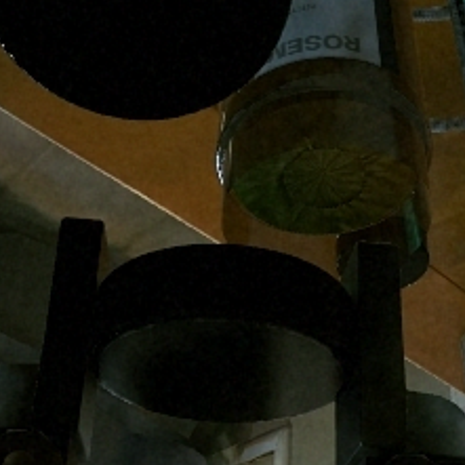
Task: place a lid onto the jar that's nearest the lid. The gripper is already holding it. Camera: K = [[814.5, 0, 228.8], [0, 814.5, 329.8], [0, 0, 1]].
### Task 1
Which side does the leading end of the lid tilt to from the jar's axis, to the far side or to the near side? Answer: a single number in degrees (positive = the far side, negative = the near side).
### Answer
-6
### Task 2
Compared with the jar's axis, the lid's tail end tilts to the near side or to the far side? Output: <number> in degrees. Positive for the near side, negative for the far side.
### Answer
-6
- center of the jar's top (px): (323, 173)
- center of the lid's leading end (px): (224, 312)
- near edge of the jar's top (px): (328, 99)
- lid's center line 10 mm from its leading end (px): (222, 364)
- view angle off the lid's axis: 62°
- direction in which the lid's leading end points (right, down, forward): [0.04, -0.89, 0.46]
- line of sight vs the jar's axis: 46°
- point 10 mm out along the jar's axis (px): (324, 211)
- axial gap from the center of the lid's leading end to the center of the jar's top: 34.6 mm
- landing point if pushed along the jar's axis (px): (231, 170)
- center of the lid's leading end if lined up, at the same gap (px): (328, 317)
